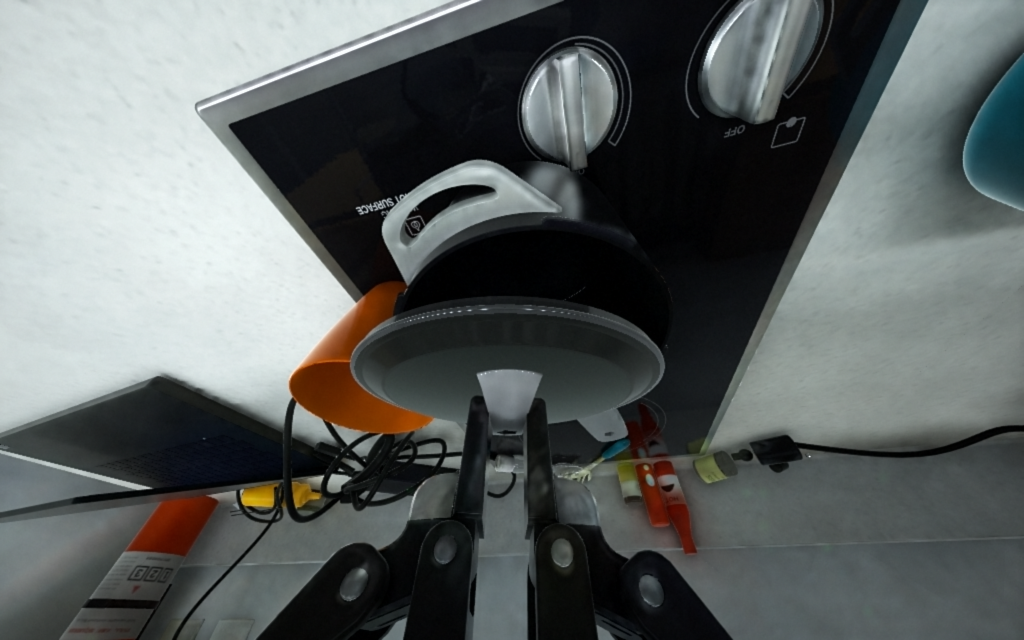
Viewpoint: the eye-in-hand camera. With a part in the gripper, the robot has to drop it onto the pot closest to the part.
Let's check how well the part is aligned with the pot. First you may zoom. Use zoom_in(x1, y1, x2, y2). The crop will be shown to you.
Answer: zoom_in(250, 60, 830, 640)
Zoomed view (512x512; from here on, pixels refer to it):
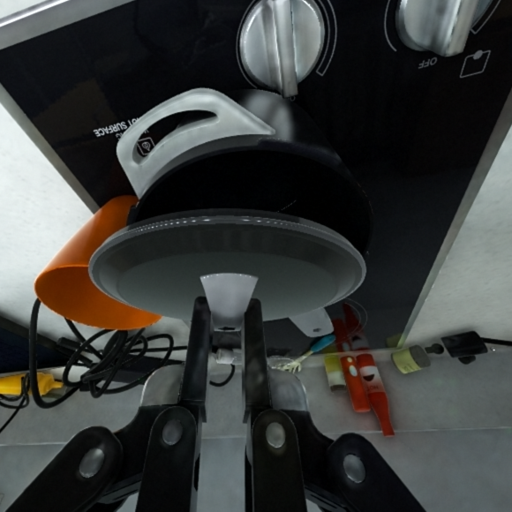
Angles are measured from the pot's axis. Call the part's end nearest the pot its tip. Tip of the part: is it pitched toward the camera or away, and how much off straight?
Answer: Toward, 13°
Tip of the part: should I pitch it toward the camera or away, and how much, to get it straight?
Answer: Away, 13°
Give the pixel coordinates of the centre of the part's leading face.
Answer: [227, 280]
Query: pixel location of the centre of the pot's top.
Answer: [249, 254]
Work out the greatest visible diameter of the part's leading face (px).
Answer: 262 px
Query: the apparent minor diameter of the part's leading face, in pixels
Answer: 103 px
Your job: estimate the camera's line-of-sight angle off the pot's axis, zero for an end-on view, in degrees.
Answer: 50 degrees
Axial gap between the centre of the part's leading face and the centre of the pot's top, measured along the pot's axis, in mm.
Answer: 15 mm
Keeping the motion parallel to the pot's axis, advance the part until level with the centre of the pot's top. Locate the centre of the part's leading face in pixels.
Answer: [228, 254]
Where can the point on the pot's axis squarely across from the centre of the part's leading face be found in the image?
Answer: [251, 279]
